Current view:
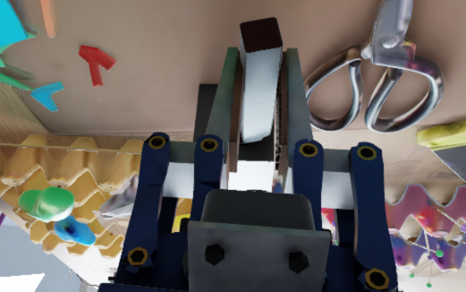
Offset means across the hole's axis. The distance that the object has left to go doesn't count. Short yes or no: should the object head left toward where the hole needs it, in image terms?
Yes
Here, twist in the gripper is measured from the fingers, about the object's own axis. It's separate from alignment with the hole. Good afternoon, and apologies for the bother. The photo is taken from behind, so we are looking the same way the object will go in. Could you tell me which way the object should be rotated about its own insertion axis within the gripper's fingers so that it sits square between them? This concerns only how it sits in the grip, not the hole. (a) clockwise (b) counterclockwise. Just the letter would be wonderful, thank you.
a
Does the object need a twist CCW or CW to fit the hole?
It needs a 13° twist CW.
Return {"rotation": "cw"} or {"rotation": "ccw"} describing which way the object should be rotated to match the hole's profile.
{"rotation": "cw"}
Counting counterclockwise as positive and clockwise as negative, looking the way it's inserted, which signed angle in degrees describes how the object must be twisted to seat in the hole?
-13°
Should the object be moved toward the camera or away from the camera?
away from the camera
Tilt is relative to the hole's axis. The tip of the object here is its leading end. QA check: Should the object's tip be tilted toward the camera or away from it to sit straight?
The tip should be tilted 17° toward the camera.
